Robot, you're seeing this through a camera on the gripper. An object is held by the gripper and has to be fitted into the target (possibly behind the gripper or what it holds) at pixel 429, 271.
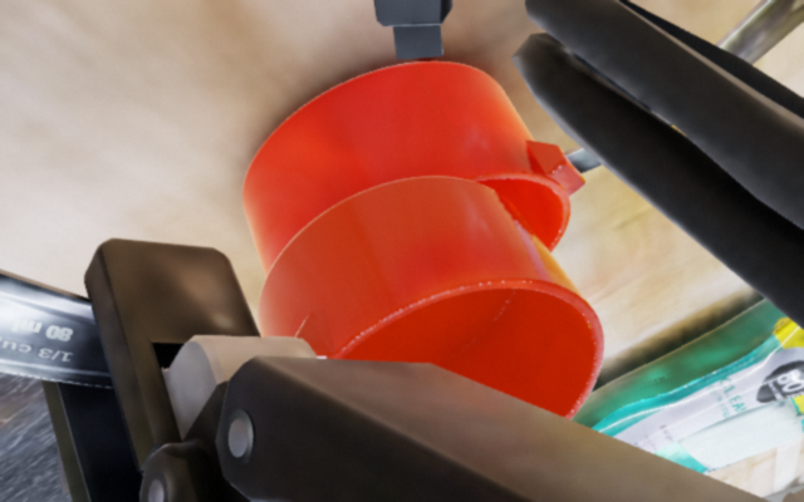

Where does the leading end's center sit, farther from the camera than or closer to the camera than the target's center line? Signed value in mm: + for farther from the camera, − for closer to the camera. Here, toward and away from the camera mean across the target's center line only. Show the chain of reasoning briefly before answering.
Leading end at (395,287), target at (429,271)
Gap along the axis ≈ 10.4 mm
Pushed straight in, it lands at (377,246)
Its miss has a component of 43.9 px closer to the camera
Scale that way ≈ 1.97 px/mm
Offset = 43.9 / 1.97 = 22.3 mm
So: -22.3
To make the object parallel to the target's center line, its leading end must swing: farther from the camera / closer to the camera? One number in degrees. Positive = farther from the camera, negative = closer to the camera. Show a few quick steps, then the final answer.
If it were straight, the object would be seen about 65° from end-on
It's seen about 48° from end-on
Its tail end leans 65 - 48 = 17° closer to the camera, so its leading end points farther from the camera
So: -17
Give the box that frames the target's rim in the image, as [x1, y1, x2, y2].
[288, 178, 563, 348]
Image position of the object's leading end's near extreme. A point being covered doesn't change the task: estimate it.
(348,192)
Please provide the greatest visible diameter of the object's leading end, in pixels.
285
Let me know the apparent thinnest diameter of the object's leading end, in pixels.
190
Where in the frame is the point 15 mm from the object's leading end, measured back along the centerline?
(420,338)
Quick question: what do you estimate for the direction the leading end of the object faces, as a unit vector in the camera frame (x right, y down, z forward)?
[-0.32, -0.65, 0.69]
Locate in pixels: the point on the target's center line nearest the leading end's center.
(447,308)
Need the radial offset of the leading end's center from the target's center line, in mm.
23.7
